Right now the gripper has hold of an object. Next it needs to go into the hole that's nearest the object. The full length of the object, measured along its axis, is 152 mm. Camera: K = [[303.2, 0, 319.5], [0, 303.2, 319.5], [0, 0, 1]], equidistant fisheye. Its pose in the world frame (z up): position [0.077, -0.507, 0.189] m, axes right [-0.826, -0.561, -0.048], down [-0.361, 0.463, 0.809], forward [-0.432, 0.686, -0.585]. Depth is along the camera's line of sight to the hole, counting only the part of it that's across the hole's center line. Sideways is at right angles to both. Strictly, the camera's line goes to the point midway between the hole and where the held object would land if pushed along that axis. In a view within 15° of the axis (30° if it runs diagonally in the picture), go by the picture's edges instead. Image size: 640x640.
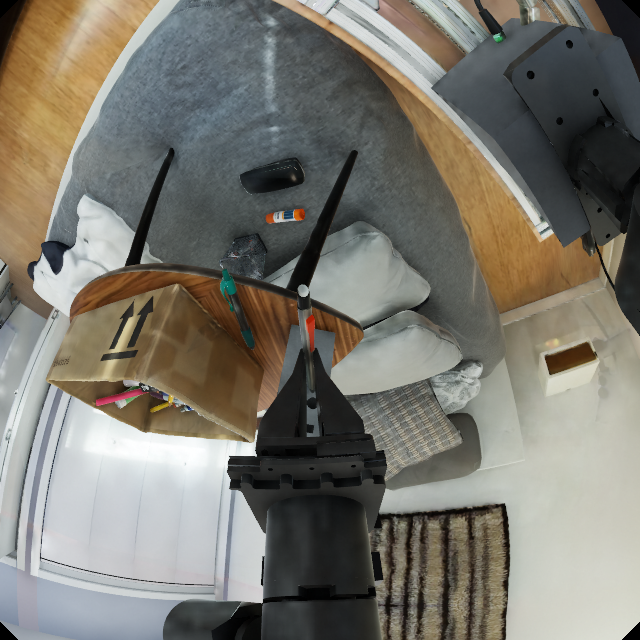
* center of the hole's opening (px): (312, 403)
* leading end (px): (312, 392)
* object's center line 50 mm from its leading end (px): (310, 371)
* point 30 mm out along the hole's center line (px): (317, 391)
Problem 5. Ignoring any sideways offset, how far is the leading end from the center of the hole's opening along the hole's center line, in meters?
Can't tell exactly from this far: roughly 0.000 to 0.013 m. A closer look would settle it.
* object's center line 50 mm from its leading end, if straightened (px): (321, 369)
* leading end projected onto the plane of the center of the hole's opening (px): (311, 395)
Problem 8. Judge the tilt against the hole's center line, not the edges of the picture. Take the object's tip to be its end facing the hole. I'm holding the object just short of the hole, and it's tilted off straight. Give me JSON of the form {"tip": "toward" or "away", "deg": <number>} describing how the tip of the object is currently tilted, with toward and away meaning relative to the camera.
{"tip": "away", "deg": 5}
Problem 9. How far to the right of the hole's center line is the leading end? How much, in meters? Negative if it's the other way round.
-0.004
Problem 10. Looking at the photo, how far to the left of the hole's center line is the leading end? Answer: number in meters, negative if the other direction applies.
0.004
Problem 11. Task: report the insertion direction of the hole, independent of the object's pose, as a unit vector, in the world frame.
[-0.42, 0.91, 0.00]
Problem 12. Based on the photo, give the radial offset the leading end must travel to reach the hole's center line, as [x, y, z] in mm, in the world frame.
[-1.3, -0.6, 8.4]
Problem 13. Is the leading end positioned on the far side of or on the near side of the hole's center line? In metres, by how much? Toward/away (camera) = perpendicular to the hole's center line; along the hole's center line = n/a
far side, 0.008 m
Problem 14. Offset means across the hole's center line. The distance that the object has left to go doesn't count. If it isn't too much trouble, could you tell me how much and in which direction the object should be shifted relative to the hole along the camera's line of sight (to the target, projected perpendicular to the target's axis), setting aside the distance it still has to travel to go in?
8 mm toward the camera
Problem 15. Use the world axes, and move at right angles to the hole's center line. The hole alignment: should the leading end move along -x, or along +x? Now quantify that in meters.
-x, 0.001 m
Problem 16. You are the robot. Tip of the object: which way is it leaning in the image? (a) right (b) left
a
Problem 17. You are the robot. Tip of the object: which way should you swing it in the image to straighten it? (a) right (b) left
b
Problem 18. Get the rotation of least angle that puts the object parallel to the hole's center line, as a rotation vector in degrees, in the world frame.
[2, 1, -10]
